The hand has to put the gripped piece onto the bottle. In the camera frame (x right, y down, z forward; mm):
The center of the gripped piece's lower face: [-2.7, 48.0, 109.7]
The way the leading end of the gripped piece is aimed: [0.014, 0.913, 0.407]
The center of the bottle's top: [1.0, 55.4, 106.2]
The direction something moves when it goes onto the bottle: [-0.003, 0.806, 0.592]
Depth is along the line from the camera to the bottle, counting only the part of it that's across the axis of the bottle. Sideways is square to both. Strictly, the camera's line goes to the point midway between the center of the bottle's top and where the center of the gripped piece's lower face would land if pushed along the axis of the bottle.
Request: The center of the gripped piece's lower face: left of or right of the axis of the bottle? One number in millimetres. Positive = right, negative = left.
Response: -3.7
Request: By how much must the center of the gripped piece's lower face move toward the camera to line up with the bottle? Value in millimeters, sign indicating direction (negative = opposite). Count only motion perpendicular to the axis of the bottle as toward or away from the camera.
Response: +7.3
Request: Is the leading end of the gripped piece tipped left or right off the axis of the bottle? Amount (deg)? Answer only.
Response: 1° right
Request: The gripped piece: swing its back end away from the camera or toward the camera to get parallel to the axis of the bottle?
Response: Toward
